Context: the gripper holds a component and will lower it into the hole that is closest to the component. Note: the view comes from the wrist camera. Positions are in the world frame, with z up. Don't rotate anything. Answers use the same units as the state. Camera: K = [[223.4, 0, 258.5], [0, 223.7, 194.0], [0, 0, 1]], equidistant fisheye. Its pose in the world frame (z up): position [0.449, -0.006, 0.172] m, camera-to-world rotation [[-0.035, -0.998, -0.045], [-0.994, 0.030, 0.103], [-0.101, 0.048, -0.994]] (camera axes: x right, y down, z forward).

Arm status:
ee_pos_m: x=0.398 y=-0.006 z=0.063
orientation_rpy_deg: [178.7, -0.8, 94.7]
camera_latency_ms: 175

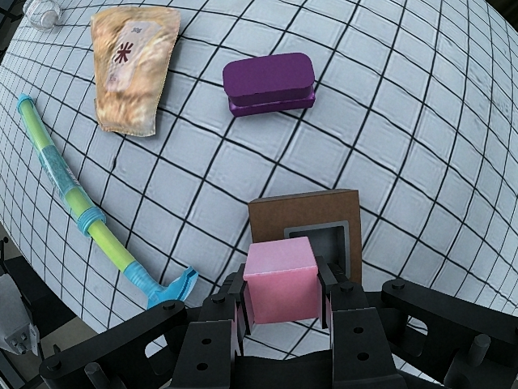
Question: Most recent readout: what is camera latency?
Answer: 175 ms

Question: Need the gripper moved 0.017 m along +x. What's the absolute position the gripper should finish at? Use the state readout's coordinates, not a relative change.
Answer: x=0.415 y=-0.006 z=0.063

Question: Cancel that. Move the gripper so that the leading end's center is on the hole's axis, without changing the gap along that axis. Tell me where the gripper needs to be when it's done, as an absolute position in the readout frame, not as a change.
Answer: x=0.401 y=-0.028 z=0.063
